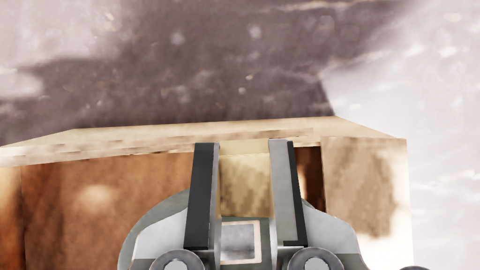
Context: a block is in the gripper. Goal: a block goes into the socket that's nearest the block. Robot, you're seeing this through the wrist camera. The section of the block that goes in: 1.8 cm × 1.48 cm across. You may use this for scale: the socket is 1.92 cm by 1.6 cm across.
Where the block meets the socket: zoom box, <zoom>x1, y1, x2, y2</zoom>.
<zoom>170, 100, 340, 270</zoom>
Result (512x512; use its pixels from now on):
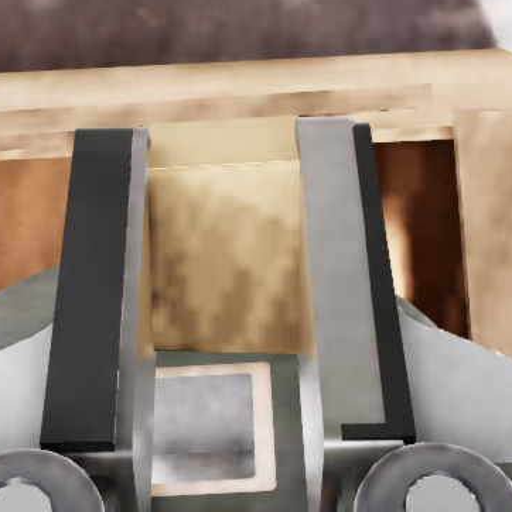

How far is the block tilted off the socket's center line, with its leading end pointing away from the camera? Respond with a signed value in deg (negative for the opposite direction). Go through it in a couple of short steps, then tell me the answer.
Leading end at x=227, y=320
20 mm back along its center line: x=230, y=137
If it were straight, that would be at x=211, y=157
The difference has a component of 23.0 px farther from the camera
At about 5.4 px/mm, that's 23.0 / 5.4 = 4.3 mm
Its rear end leans asin(4.3 / 20) = 12° that way, so its leading end points closer to the camera
=> -12

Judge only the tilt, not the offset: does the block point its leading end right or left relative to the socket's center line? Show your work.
Leading end at x=227, y=320
20 mm back along its center line: x=230, y=137
If it were straight, that would be at x=211, y=157
The difference has a component of 22.4 px right
At about 10.28 px/mm, that's 22.4 / 10.28 = 2.2 mm
Its rear end leans asin(2.2 / 20) = 6° that way, so its leading end points left
=> Left

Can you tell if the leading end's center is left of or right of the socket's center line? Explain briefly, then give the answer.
Leading end at x=227, y=320, socket at x=166, y=427
Gap along the axis ≈ 14.2 mm
Pushed straight in, it lands at x=236, y=420
Its miss has a component of 70.5 px right
Scale that way ≈ 9.16 px/mm
Offset = 70.5 / 9.16 = 7.7 mm
=> Right

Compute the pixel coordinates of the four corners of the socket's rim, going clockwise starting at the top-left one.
x=86, y=382, x=252, y=372, x=255, y=478, x=71, y=488

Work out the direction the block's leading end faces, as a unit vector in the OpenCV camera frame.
[-0.01, 0.96, 0.29]

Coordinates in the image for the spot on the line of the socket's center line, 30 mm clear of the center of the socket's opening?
x=136, y=201
